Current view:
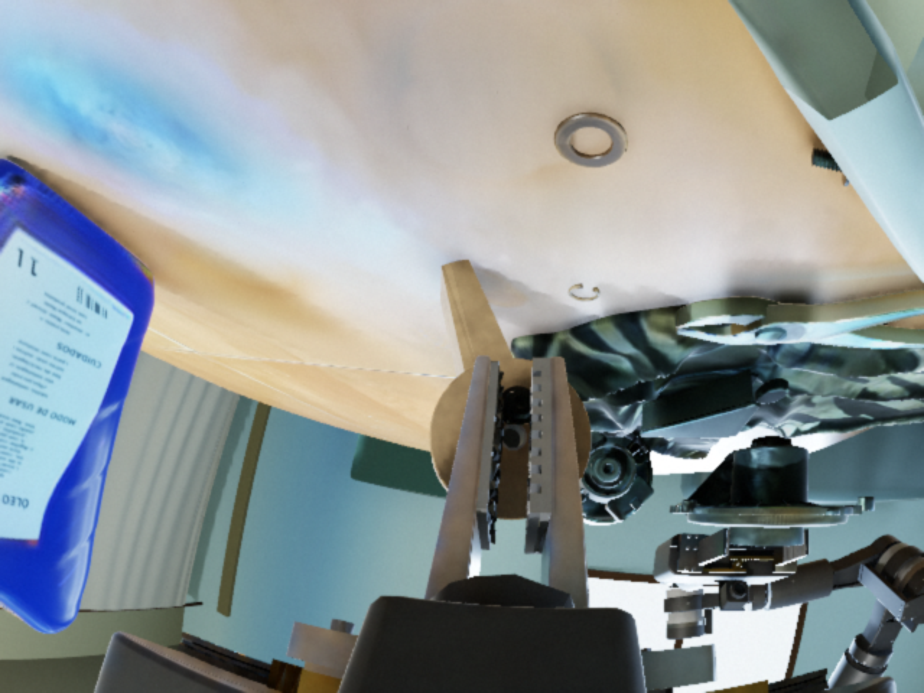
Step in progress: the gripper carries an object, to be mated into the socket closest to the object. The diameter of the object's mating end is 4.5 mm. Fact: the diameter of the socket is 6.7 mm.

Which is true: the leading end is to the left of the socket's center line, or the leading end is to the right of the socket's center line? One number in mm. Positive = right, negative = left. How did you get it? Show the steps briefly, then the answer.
Leading end at [510, 417], socket at [513, 436]
Gap along the axis ≈ 16.9 mm
Pushed straight in, it lands at [501, 426]
Its miss has a component of 12.0 px left
Scale that way ≈ 3.32 px/mm
Offset = 12.0 / 3.32 = 3.6 mm
Answer: -3.6

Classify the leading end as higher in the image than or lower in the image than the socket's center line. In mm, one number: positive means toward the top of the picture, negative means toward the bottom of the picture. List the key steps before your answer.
Leading end at [510, 417], socket at [513, 436]
Gap along the axis ≈ 16.9 mm
Pushed straight in, it lands at [501, 426]
Its miss has a component of 10.1 px toward the top of the picture
Scale that way ≈ 3.31 px/mm
Offset = 10.1 / 3.31 = 3.1 mm
Answer: 3.1

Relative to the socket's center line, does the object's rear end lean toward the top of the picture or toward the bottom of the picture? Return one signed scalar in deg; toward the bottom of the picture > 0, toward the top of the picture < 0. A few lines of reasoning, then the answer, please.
Leading end at [510, 417]
10 mm back along its center line: [520, 403]
If it were straight, that would be at [516, 409]
The difference has a component of 6.4 px toward the top of the picture
At about 4.08 px/mm, that's 6.4 / 4.08 = 1.6 mm
Its rear end leans asin(1.6 / 10) = 9° that way, so its leading end points toward the bottom of the picture
Answer: -9

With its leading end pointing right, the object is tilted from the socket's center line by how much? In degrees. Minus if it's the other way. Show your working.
Leading end at [510, 417]
10 mm back along its center line: [520, 403]
If it were straight, that would be at [516, 409]
The difference has a component of 3.5 px right
At about 4.09 px/mm, that's 3.5 / 4.09 = 0.9 mm
Its rear end leans asin(0.9 / 10) = 5° that way, so its leading end points left
Answer: -5

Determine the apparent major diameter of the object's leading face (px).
17 px

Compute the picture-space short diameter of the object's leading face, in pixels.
16 px

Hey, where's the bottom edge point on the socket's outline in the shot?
[513, 448]

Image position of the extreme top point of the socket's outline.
[513, 425]

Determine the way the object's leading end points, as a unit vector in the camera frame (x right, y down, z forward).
[-0.14, 0.46, 0.87]

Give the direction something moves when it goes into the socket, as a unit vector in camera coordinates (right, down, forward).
[-0.05, 0.32, 0.95]
